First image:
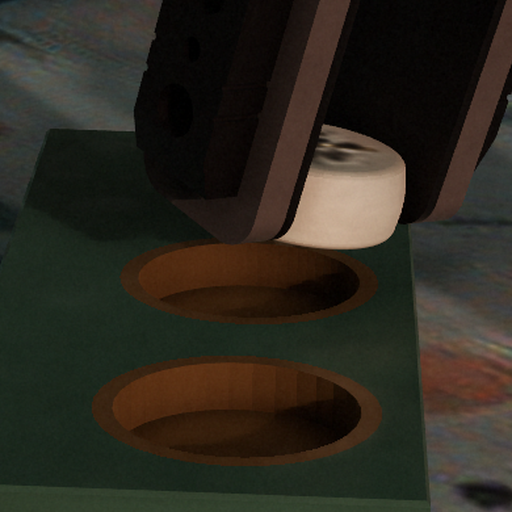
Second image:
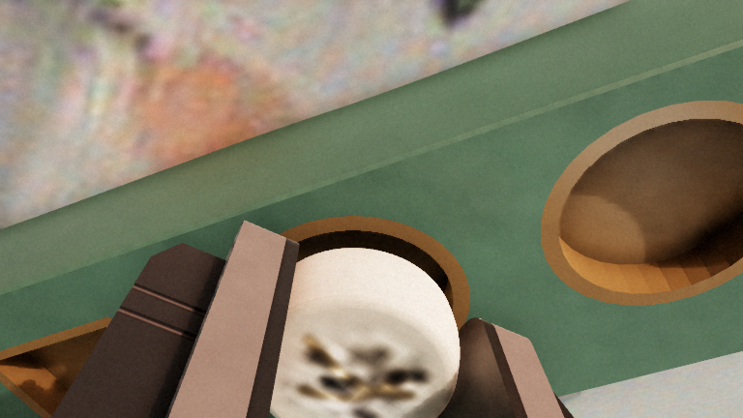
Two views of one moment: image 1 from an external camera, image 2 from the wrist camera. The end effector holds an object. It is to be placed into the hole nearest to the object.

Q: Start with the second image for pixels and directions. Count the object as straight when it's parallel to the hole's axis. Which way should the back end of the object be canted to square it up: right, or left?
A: It should be canted right.
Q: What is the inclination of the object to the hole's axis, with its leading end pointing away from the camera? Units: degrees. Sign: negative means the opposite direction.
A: 7
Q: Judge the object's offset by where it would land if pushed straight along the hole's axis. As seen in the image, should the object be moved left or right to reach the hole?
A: Left
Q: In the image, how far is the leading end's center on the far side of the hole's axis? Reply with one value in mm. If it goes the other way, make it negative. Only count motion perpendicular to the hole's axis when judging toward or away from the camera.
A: -7.2
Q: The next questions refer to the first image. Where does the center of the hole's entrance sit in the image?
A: [249, 278]
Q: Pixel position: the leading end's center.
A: [300, 220]
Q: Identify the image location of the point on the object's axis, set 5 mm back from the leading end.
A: [307, 183]
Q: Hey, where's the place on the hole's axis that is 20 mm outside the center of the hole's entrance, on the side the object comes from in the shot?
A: [253, 130]
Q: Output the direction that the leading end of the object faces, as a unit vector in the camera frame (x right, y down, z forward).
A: [-0.16, 0.91, 0.38]
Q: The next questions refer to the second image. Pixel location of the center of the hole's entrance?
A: [352, 308]
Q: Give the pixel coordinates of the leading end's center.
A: [357, 322]
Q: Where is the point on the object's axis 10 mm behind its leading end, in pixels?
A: [352, 380]
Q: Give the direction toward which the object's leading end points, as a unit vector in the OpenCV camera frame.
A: [0.04, -0.52, 0.85]
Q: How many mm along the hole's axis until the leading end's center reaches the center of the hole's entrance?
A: 9.3 mm
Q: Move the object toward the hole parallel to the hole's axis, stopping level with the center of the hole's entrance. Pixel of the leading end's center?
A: [356, 271]
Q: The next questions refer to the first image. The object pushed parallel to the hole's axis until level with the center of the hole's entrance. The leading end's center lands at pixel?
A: [298, 289]
